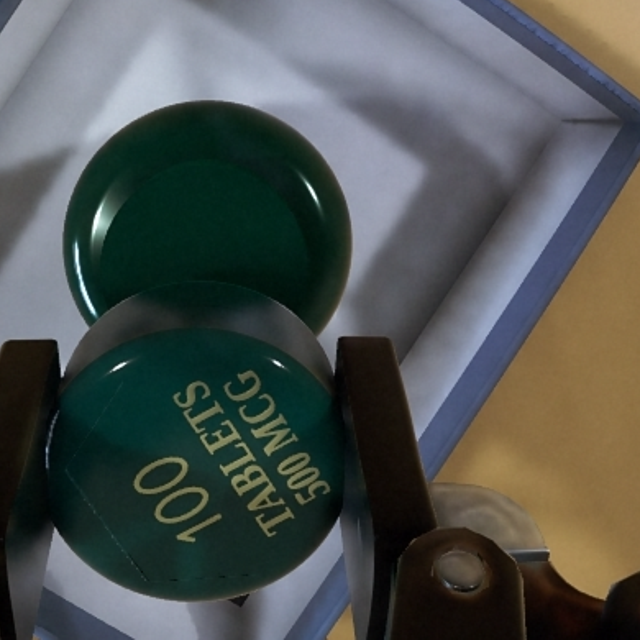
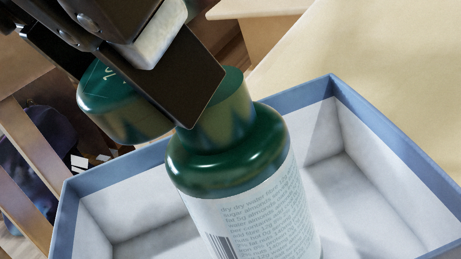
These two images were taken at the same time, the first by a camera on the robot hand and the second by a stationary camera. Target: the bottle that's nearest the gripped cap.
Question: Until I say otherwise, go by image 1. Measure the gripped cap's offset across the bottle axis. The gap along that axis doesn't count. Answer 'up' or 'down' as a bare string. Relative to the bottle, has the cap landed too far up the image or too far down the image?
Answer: down
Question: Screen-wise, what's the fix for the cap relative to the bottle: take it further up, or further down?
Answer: Take it further up on the screen.
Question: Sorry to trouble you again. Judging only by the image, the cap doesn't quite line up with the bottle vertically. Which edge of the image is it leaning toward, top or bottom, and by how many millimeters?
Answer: Bottom, 18.7 mm
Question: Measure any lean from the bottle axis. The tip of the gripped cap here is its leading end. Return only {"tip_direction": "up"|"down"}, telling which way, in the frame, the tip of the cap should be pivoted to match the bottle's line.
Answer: {"tip_direction": "down"}
